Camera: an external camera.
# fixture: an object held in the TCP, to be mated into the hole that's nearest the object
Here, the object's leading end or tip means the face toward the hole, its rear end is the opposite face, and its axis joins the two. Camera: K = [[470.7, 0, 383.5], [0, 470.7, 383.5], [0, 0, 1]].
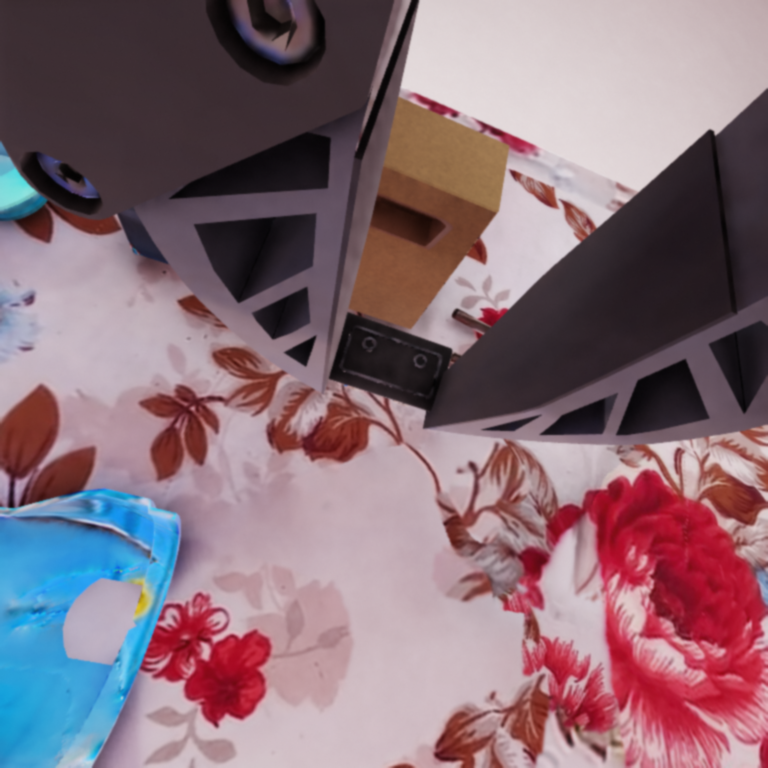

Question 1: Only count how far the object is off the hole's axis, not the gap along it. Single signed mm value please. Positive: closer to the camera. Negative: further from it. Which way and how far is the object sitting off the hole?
3
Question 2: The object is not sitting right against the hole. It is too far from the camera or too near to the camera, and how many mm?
Too near to the camera, by 3 mm.
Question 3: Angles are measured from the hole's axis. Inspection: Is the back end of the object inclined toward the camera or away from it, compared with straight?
The back end is inclined 15° away from the camera.
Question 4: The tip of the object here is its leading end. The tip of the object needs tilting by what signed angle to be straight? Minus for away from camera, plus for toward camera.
-15°
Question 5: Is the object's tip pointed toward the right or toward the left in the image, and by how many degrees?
Toward the right, 2°
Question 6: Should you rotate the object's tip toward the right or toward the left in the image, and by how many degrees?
Toward the left, 2°
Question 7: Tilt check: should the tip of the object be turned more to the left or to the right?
left
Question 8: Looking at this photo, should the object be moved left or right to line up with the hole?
It should be moved left.
